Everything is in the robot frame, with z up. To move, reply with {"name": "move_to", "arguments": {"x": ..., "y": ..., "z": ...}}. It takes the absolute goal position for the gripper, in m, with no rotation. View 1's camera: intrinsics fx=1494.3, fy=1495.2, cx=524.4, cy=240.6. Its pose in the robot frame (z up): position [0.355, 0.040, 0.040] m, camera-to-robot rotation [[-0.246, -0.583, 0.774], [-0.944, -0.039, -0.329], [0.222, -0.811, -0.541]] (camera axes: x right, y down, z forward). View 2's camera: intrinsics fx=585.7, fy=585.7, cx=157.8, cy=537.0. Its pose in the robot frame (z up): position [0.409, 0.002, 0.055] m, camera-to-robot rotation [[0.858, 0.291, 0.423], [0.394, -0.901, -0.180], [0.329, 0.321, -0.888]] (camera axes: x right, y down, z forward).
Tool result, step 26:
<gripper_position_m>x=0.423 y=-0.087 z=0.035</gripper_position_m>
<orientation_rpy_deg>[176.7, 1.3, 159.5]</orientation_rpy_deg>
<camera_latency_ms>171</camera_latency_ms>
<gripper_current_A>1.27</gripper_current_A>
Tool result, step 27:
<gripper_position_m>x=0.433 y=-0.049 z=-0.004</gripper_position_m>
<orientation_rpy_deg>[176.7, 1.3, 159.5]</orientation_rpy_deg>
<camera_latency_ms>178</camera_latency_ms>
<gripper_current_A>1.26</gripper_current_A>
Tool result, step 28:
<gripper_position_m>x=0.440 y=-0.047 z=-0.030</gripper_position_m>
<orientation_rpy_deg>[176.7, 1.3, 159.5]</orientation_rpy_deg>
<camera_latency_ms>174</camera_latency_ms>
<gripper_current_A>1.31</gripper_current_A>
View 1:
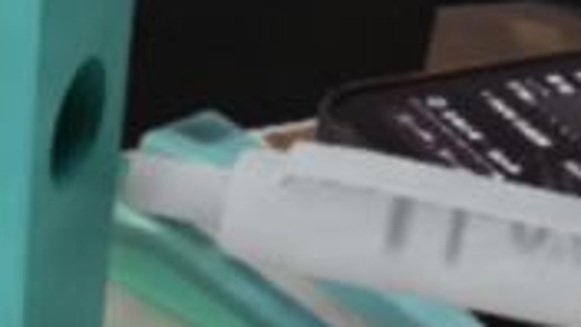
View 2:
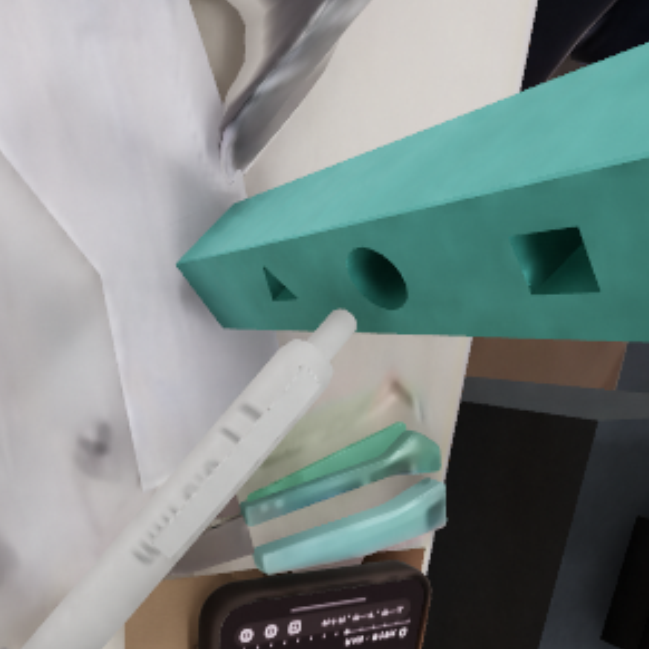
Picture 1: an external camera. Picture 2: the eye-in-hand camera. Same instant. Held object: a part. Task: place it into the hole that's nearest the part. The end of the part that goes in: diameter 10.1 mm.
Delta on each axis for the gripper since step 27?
x=0.007 y=0.002 z=-0.026

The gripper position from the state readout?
x=0.440 y=-0.047 z=-0.030

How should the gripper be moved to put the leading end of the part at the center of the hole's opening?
{"name": "move_to", "arguments": {"x": 0.437, "y": -0.042, "z": -0.023}}

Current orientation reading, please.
[176.7, 1.3, 159.5]
